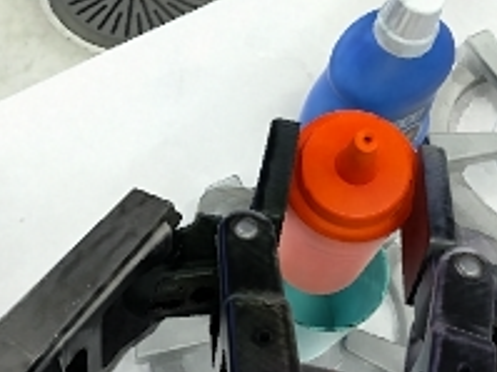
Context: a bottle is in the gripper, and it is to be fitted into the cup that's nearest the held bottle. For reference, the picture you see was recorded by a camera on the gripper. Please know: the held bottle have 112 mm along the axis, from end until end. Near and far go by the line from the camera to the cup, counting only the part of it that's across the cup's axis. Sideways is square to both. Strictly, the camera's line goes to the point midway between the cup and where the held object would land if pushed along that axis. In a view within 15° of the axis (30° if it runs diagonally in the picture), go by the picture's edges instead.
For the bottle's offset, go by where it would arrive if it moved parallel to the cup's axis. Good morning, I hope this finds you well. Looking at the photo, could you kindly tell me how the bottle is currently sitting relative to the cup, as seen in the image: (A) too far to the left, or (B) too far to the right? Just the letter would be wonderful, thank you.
A
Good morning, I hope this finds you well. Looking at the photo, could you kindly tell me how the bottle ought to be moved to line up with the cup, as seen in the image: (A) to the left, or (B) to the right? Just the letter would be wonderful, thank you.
B
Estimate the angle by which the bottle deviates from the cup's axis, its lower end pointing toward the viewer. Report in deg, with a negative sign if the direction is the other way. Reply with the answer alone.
-12
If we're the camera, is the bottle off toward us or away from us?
away from us
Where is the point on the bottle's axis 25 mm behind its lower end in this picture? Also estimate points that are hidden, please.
(326, 230)
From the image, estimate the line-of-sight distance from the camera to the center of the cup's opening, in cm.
27.9 cm
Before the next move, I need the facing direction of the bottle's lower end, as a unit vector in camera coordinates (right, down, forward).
[-0.05, 0.30, 0.95]
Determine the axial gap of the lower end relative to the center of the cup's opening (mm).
7
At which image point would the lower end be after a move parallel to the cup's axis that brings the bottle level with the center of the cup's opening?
(315, 254)
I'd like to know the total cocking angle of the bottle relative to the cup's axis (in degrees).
12
